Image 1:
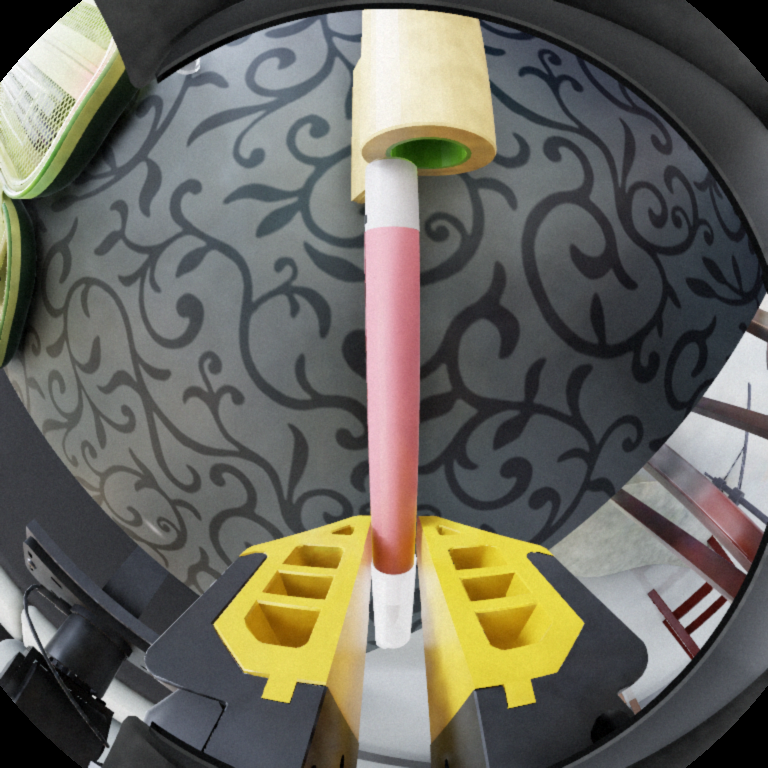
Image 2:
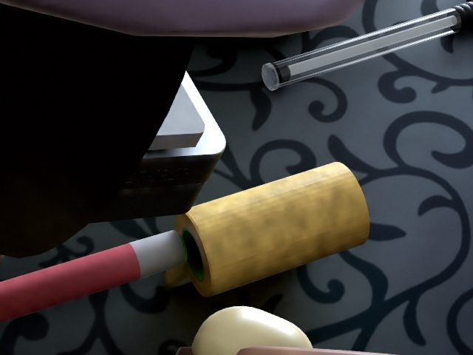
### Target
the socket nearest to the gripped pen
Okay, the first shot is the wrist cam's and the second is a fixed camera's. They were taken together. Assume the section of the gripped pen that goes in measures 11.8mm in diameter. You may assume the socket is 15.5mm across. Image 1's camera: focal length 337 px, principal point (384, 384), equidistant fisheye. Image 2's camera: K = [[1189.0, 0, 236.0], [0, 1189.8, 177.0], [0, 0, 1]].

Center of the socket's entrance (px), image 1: (428, 154)

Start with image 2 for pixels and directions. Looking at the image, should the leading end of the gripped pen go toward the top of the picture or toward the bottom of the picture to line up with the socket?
Down

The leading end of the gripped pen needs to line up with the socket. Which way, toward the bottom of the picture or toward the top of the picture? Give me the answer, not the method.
Down
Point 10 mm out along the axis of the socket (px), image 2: (162, 264)
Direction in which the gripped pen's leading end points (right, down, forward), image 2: [0.90, -0.26, 0.35]

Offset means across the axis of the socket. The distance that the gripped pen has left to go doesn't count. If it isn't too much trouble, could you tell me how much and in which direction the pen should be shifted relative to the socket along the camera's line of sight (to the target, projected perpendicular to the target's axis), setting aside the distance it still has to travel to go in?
8.8 mm toward the camera

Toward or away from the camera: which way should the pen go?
Toward the camera
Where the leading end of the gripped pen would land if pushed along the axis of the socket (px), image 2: (182, 246)
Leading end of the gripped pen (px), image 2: (181, 246)
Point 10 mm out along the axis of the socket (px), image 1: (429, 198)
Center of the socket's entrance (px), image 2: (192, 254)
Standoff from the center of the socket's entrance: 0.0003 m
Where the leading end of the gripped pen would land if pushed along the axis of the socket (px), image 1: (391, 163)
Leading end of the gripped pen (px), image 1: (391, 164)
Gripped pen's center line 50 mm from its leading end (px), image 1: (393, 388)
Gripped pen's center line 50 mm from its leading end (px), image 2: (26, 294)

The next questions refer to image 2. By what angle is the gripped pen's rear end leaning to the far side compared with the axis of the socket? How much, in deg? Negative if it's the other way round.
-2

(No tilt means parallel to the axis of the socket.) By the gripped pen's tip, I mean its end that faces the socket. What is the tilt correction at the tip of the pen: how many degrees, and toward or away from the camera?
2° toward the camera
